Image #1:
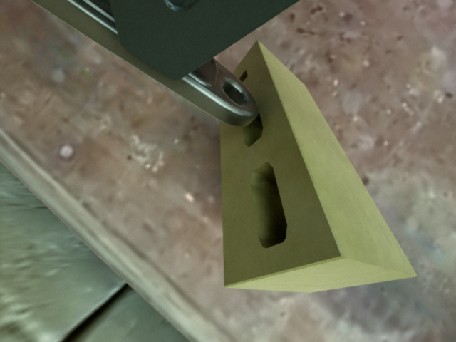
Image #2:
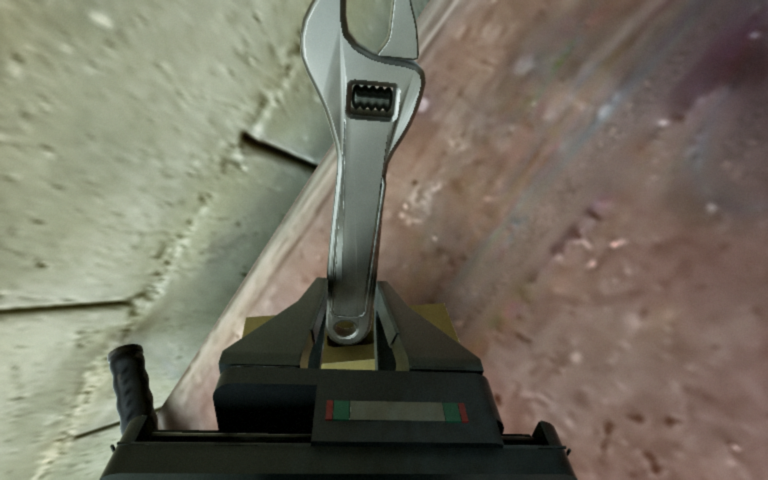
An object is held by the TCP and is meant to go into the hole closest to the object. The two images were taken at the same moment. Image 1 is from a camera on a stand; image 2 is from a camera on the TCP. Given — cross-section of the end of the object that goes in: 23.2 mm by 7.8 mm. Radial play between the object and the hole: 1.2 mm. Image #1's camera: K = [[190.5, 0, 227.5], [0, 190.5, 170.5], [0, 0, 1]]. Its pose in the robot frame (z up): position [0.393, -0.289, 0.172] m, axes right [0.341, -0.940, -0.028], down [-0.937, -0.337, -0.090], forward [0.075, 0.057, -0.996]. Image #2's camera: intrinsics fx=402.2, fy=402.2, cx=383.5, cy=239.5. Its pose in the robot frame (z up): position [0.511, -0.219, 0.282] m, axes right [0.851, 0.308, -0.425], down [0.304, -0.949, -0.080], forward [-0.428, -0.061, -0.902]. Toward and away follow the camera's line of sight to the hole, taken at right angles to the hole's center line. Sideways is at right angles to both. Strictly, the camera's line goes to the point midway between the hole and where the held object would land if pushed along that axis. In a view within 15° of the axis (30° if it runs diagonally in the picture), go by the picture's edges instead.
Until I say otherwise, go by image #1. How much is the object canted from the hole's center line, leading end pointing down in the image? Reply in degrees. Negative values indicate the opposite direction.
1

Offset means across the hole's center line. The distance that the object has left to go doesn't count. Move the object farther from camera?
Yes

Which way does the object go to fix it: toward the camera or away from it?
Away from the camera, 4.8 mm.

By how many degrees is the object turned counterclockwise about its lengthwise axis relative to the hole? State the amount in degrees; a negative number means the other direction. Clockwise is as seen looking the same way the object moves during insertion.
-5

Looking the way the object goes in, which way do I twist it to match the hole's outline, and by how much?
Counterclockwise, 5°

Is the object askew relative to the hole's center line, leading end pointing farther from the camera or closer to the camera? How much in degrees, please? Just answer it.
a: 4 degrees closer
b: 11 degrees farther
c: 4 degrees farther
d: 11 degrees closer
a

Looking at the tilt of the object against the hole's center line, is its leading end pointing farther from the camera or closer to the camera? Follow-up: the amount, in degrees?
4 degrees closer
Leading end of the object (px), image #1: (254, 115)
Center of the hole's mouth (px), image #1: (250, 121)
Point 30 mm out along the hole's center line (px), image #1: (185, 78)
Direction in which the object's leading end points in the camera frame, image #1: [0.80, 0.40, 0.44]
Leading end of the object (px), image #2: (346, 342)
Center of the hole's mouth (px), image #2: (351, 338)
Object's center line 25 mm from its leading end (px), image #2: (349, 305)
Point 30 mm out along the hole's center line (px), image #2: (351, 295)
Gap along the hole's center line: 2.5 mm
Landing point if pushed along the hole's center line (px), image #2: (346, 345)
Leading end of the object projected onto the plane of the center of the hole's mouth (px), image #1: (259, 118)
